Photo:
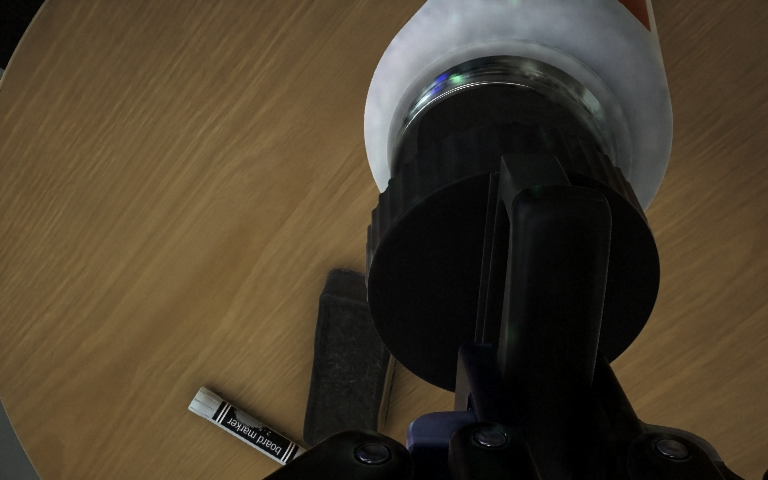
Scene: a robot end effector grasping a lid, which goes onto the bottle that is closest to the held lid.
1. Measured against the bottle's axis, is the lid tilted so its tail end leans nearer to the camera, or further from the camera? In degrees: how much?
3 degrees further
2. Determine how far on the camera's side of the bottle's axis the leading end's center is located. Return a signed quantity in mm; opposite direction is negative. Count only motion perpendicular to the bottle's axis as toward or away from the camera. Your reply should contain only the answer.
-10.0
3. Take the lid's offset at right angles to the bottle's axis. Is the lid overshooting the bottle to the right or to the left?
right
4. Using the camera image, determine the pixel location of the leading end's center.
x=501, y=244
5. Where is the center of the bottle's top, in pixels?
x=496, y=187
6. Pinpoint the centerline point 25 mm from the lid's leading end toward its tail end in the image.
x=514, y=305
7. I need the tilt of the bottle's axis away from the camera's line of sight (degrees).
25
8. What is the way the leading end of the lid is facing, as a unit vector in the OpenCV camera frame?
[0.00, -0.55, 0.83]
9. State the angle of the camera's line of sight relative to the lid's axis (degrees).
35
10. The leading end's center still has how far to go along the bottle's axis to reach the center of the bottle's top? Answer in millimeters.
10.6 mm
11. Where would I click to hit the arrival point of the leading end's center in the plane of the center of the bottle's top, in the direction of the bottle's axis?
x=506, y=225
